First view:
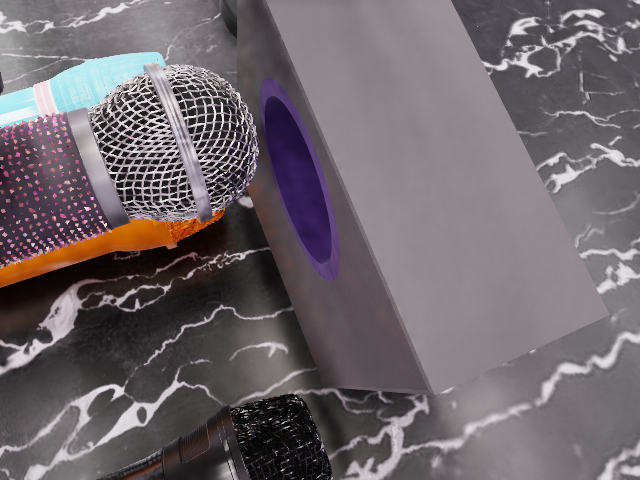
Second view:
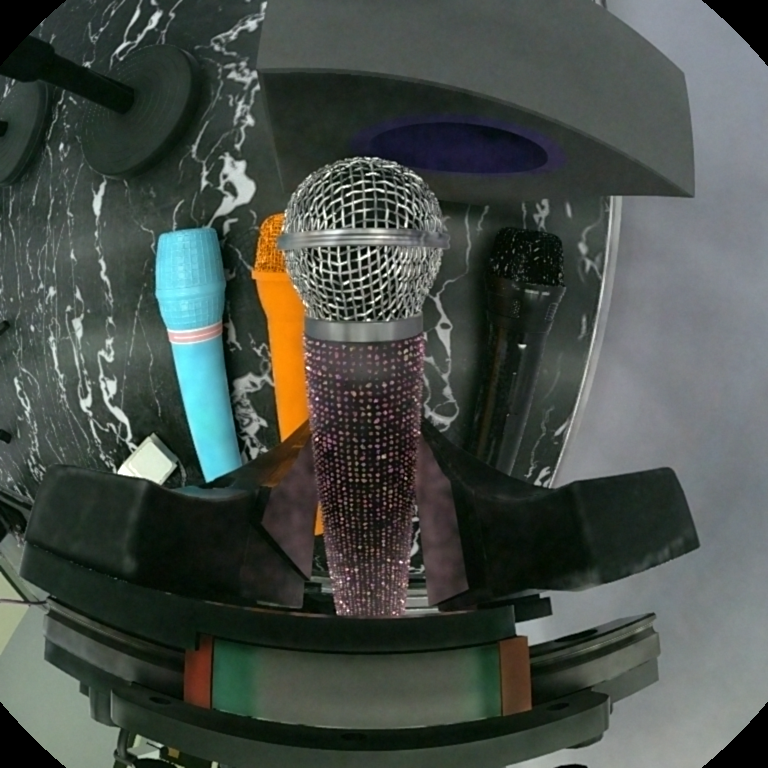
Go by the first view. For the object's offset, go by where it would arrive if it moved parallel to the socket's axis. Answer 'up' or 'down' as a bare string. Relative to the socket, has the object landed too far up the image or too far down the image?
up

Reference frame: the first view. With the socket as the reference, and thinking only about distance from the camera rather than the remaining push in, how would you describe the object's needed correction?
Closer to the camera
